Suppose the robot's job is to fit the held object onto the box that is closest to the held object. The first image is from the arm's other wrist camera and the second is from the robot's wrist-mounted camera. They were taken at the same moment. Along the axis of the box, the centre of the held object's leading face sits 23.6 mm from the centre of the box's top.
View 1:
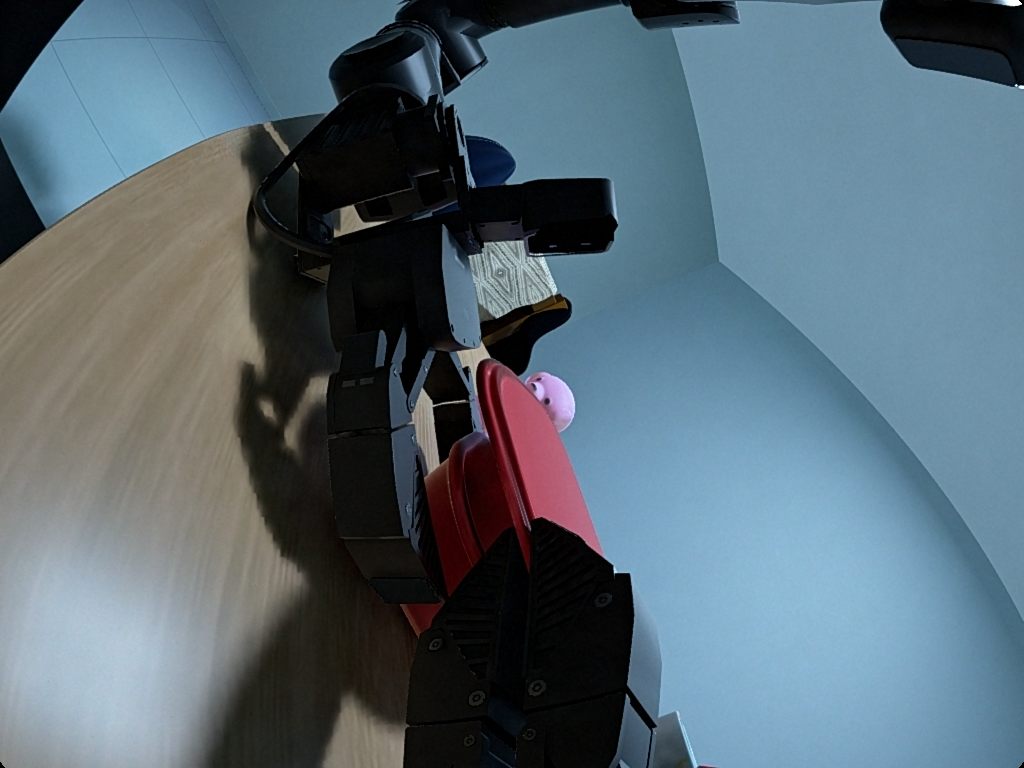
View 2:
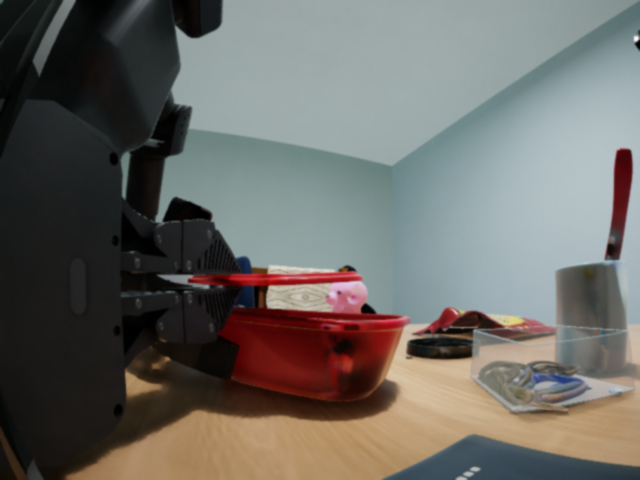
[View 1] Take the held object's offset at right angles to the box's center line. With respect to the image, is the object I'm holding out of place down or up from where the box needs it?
up

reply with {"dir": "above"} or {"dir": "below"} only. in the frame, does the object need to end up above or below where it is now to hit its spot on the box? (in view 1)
{"dir": "below"}

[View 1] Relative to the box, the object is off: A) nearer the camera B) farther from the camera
A

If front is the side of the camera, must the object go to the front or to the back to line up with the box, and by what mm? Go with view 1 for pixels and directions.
To the back, 19.5 mm.

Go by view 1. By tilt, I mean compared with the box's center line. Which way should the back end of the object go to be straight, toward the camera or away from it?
Away from the camera, by 7°.
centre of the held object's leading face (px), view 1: (553, 512)
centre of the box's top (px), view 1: (534, 574)
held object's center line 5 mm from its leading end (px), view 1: (563, 509)
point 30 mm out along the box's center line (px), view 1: (588, 555)
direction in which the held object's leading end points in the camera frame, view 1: [-0.88, 0.42, 0.22]
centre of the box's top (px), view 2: (305, 313)
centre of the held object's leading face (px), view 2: (267, 282)
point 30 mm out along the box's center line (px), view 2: (307, 276)
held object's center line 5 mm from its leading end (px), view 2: (267, 276)
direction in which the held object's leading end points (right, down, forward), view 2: [0.03, 0.99, -0.11]
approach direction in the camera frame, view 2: [-0.04, 0.98, -0.20]
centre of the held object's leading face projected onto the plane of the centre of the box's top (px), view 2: (266, 310)
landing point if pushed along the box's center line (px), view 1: (508, 529)

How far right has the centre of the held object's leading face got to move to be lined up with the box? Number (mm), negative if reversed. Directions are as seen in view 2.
32.1
